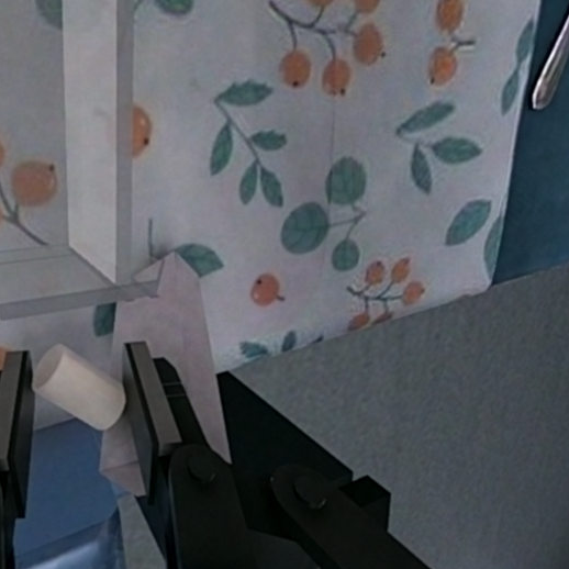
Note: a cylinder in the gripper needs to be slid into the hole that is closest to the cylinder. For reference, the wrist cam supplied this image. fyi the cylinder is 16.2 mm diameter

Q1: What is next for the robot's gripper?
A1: Tilt the cylinder's back end 3.3° up in the image and 3.5° closer to the camera, pivoting on its leading end. Shift the cylinder 5.7 mm up in the image. Then slide it straight in.
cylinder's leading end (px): (109, 406)
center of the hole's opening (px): (137, 404)
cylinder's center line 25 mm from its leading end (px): (51, 369)
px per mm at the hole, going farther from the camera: 2.0
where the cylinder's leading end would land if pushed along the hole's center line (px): (128, 419)
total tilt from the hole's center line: 4.8°
